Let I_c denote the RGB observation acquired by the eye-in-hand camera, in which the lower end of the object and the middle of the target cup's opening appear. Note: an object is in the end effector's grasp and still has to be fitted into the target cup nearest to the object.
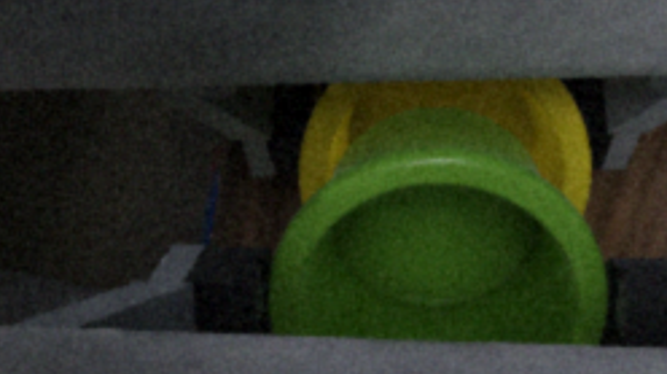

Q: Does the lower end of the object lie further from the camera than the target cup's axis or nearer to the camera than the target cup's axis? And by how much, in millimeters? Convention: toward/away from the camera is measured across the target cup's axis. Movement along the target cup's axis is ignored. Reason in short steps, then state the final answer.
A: Leading end at (435, 210), target cup at (444, 182)
Gap along the axis ≈ 6.4 mm
Pushed straight in, it lands at (434, 200)
Its miss has a component of 16.9 px further from the camera
Scale that way ≈ 5.12 px/mm
Offset = 16.9 / 5.12 = 3.3 mm
=> further, 3.3 mm

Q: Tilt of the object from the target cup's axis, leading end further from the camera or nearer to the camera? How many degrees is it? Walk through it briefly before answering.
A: If it were straight, the object would be seen about 18° from end-on
It's seen about 24° from end-on
Its back end leans 24 - 18 = 6° further from the camera, so its leading end points nearer to the camera
=> nearer, 6 deg

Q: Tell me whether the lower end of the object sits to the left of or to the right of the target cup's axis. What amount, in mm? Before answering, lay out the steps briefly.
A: Leading end at (435, 210), target cup at (444, 182)
Gap along the axis ≈ 6.4 mm
Pushed straight in, it lands at (434, 200)
Its miss has a component of 10.8 px to the left
Scale that way ≈ 5.34 px/mm
Offset = 10.8 / 5.34 = 2.0 mm
=> left, 2.0 mm

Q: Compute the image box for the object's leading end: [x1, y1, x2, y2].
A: [327, 105, 544, 304]

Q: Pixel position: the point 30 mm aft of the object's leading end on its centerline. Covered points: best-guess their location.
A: (435, 290)

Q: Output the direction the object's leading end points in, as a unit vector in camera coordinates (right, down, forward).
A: [0.06, -0.50, 0.86]

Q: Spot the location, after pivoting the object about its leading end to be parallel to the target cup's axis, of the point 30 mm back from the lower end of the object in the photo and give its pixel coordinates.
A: (438, 272)
